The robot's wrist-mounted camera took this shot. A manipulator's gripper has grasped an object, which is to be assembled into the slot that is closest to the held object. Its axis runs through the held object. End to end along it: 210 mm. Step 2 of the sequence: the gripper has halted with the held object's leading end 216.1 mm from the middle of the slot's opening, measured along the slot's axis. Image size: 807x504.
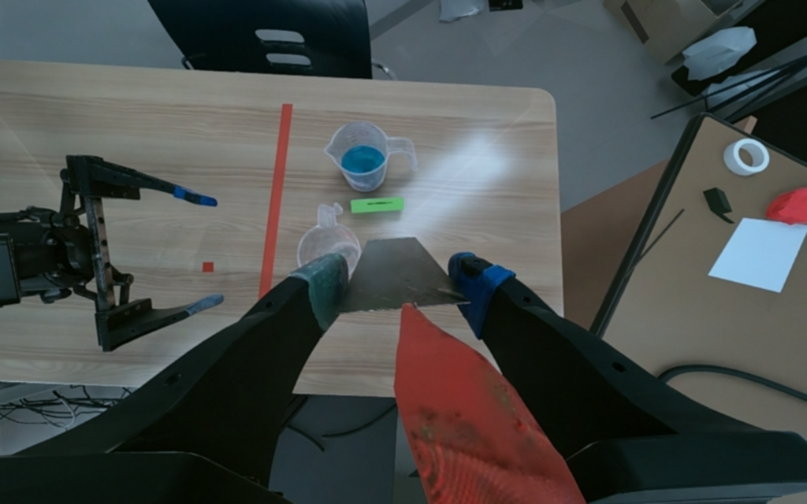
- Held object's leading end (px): (391, 238)
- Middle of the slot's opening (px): (380, 203)
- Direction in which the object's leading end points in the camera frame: [-0.10, -0.19, 0.98]
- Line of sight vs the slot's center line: 4.7°
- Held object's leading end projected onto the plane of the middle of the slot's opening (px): (383, 211)
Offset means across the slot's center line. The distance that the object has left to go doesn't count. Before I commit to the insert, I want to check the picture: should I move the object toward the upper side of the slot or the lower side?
Move it toward the upper side in the picture.
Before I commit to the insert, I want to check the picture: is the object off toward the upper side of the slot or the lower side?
It's off toward the lower side in the picture.
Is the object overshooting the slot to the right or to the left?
right
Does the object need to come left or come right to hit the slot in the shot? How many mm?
Left, 5.7 mm
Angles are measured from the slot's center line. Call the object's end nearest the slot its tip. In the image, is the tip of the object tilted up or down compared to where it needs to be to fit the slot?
down
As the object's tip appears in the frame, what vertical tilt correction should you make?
Tip tilted up
